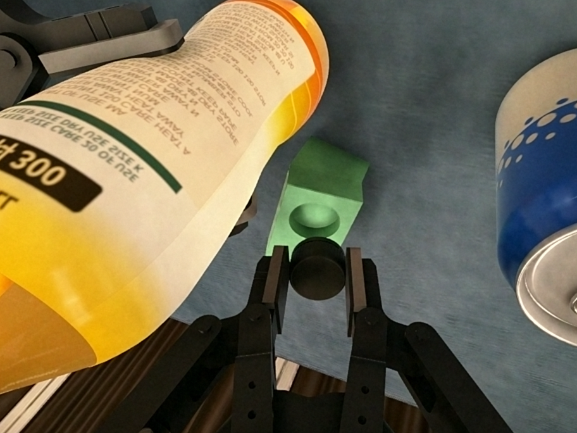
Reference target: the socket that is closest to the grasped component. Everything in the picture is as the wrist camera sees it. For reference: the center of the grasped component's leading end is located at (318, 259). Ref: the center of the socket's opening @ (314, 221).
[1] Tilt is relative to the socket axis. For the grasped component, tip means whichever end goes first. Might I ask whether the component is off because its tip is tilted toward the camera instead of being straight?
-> No

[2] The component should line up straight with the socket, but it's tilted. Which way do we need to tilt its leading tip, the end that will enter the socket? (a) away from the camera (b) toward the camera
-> b

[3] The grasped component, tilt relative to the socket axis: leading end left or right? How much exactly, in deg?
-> Left, 1 degree

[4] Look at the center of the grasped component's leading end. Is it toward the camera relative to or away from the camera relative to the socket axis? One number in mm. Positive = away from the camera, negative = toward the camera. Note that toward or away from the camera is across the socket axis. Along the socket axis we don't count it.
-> -1.7

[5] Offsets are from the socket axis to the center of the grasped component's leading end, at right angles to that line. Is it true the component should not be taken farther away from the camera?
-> No

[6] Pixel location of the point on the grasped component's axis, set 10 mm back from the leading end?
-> (318, 270)

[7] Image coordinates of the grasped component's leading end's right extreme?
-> (345, 260)

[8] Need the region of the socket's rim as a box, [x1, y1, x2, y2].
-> [288, 202, 340, 239]

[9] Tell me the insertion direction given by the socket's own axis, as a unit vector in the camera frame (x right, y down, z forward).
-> [0.05, -0.68, 0.73]

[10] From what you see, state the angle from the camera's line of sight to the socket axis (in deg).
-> 44 degrees

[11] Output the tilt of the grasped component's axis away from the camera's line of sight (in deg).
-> 35 degrees

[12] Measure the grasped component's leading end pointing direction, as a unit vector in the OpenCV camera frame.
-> [0.02, -0.47, 0.88]

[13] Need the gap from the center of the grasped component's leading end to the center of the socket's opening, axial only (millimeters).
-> 30.2 mm

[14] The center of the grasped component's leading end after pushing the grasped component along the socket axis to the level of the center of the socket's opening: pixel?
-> (320, 220)

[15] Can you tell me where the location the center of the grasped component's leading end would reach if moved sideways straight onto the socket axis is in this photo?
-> (311, 261)
